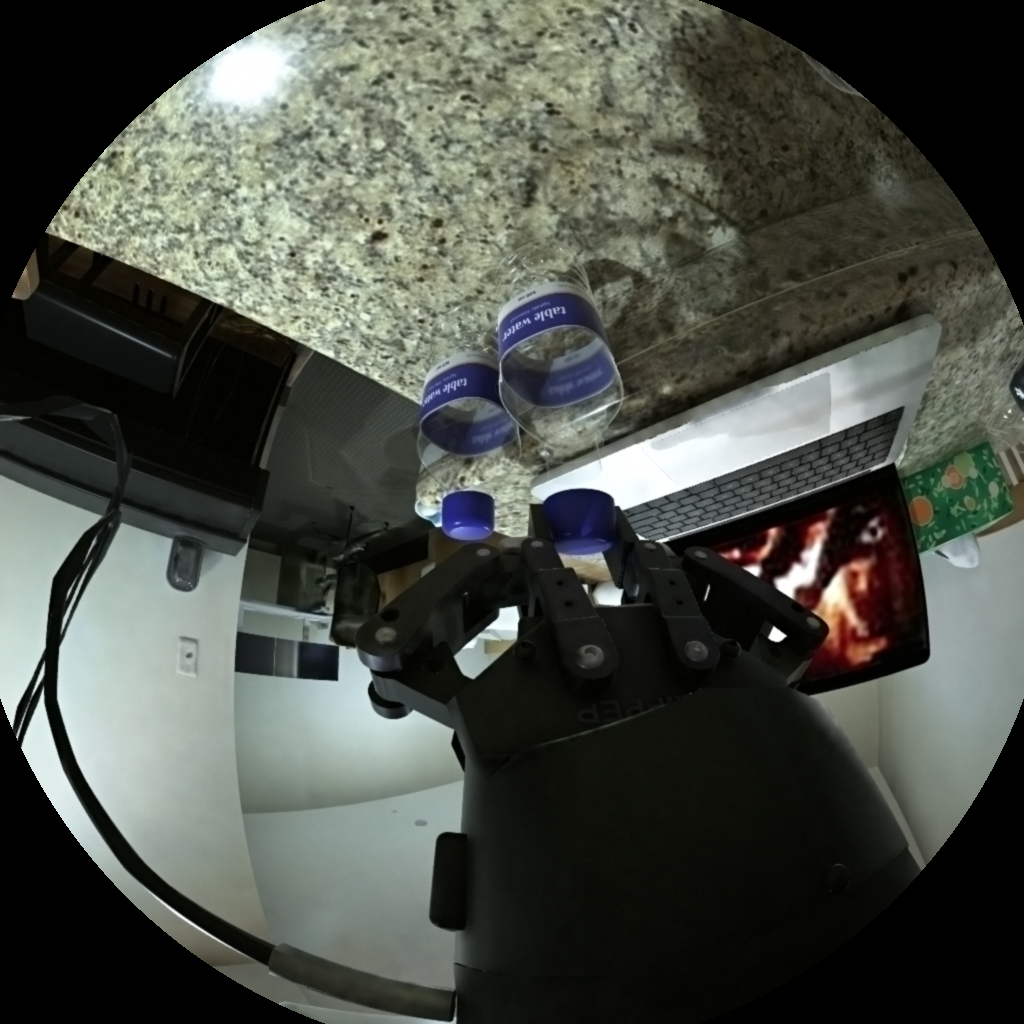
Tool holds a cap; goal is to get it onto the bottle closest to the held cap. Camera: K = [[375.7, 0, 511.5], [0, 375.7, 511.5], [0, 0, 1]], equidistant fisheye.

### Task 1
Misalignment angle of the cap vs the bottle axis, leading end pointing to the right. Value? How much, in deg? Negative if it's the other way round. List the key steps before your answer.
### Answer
Leading end at (578, 503)
20 mm back along its center line: (580, 547)
If it were straight, that would be at (583, 547)
The difference has a component of 3.4 px to the left
At about 2.39 px/mm, that's 3.4 / 2.39 = 1.4 mm
Its back end leans asin(1.4 / 20) = 4° that way, so its leading end points to the right
So: 4
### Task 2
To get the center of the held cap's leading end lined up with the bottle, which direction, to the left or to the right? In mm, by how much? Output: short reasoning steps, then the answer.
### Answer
Leading end at (578, 503), bottle at (574, 472)
Gap along the axis ≈ 16.4 mm
Pushed straight on, it lands at (574, 470)
Its miss has a component of 0.0 px to the left
Scale that way ≈ 2.18 px/mm
Offset = 0.0 / 2.18 = 0.0 mm
So: 0.0 mm
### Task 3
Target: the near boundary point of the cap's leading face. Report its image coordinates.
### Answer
(576, 487)
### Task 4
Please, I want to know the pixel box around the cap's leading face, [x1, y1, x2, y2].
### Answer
[543, 487, 614, 516]
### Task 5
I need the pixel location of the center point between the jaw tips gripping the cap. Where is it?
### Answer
(573, 524)
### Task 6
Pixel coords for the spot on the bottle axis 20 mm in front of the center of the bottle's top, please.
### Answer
(579, 512)
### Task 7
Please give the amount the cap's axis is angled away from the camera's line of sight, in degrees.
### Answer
66
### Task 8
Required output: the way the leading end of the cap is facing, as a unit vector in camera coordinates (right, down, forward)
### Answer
[0.03, -0.92, 0.38]
